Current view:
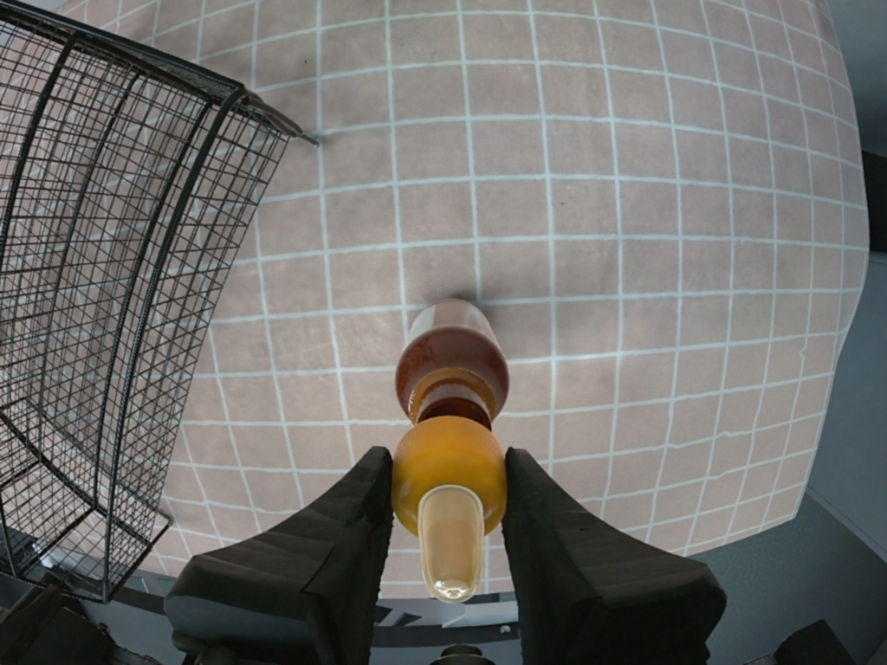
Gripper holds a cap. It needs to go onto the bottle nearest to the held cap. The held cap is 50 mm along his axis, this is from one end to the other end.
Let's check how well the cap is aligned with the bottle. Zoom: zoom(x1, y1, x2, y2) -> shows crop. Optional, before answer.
zoom(290, 385, 570, 665)
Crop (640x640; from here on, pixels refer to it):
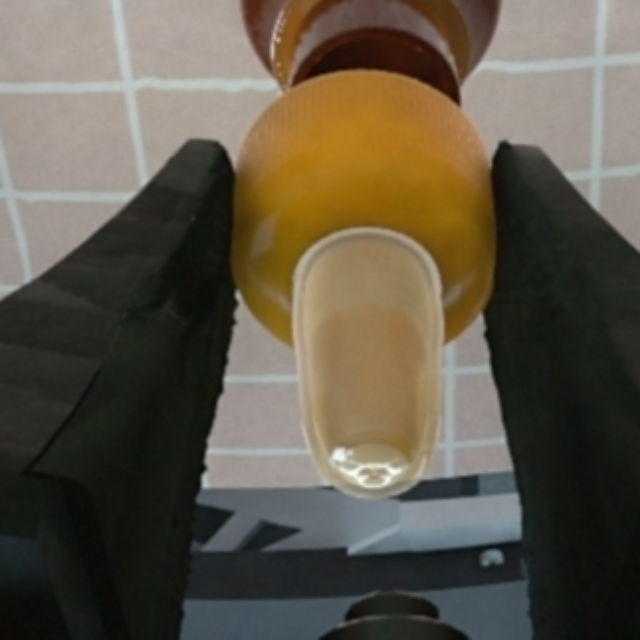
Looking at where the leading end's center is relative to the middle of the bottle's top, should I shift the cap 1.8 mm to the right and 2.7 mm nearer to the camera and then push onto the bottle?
Yes. It's already straight, so go ahead.
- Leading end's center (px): (362, 183)
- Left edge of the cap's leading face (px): (235, 184)
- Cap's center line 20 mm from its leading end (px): (362, 274)
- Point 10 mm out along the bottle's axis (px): (375, 140)
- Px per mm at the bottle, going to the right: 7.1
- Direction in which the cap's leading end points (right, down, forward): [0.01, -0.21, 0.98]
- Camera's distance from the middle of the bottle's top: 13.7 cm
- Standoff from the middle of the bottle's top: 16.7 mm
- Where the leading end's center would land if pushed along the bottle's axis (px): (362, 123)
